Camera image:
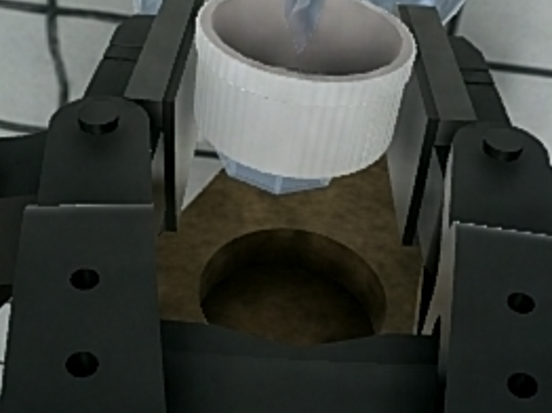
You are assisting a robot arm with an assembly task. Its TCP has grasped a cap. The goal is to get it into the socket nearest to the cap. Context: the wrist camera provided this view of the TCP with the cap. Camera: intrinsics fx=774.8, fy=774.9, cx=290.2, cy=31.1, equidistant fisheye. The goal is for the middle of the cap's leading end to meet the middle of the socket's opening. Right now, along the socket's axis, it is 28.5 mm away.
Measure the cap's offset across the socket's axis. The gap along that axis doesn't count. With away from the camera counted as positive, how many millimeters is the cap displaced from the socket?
9.5 mm
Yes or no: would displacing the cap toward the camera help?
Yes
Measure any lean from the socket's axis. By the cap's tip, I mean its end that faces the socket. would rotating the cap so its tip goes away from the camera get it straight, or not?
yes
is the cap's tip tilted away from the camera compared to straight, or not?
no
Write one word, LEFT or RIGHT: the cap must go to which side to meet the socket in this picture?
RIGHT
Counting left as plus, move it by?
-5.2 mm
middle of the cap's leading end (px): (292, 122)
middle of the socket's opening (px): (293, 294)
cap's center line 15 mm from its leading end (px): (306, 36)
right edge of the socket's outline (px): (386, 309)
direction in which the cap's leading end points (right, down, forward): [-0.13, 0.89, 0.43]
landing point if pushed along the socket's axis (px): (271, 249)
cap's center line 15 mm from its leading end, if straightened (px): (306, 39)
